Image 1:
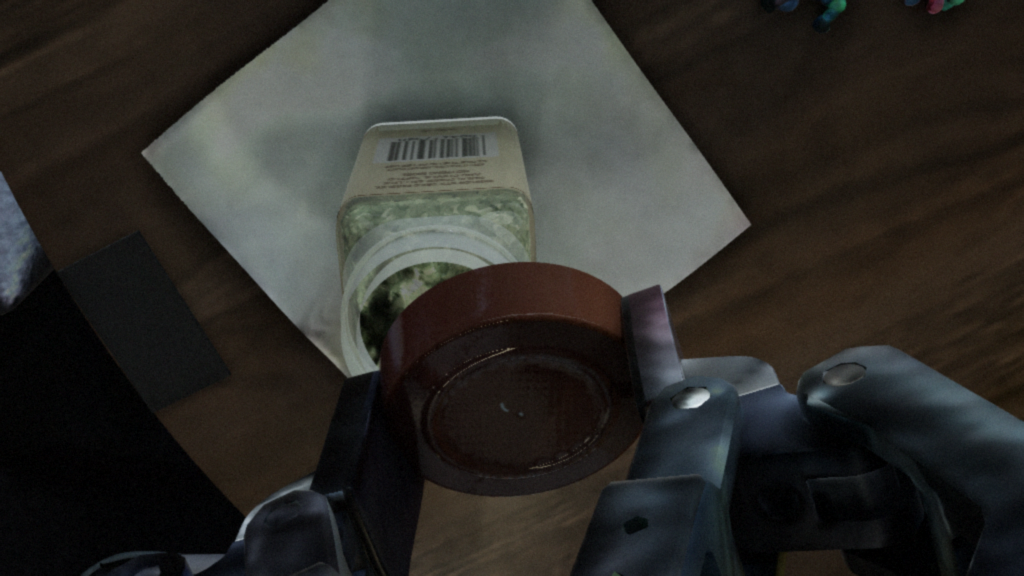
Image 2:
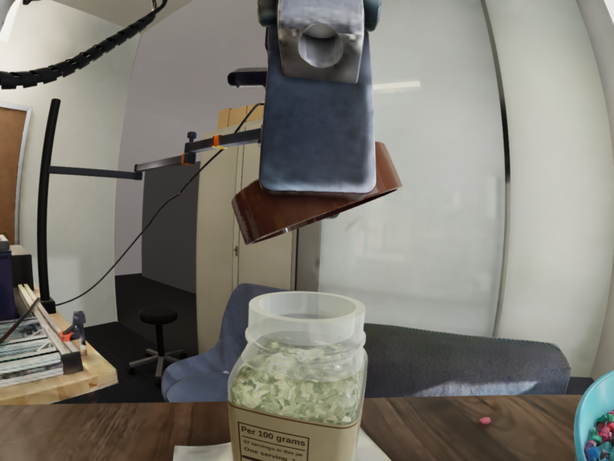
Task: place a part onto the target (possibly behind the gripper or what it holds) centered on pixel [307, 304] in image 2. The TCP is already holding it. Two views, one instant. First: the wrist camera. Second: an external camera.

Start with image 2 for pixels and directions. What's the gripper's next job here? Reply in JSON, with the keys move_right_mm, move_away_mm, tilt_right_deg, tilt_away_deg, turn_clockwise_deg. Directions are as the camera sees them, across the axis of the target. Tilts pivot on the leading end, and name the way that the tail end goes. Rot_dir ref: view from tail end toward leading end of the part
{"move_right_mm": -4.0, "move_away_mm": 14.5, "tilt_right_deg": 23, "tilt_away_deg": -1, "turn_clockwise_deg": 0}
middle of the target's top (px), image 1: [438, 338]
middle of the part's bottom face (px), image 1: [511, 359]
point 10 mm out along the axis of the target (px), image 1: [438, 359]
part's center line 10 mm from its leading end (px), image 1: [519, 404]
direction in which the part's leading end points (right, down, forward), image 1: [-0.13, -0.68, 0.73]
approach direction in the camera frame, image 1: [-0.04, -0.35, 0.94]
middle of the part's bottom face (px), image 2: [325, 216]
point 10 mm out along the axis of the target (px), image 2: [308, 274]
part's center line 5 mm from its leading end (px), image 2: [318, 199]
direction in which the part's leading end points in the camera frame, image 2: [0.35, 0.94, 0.00]
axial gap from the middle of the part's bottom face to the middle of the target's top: 28.2 mm
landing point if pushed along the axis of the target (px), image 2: [320, 318]
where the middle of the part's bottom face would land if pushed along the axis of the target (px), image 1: [505, 300]
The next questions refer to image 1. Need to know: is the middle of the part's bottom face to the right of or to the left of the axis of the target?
right
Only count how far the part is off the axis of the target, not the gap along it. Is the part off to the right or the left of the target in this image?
The right
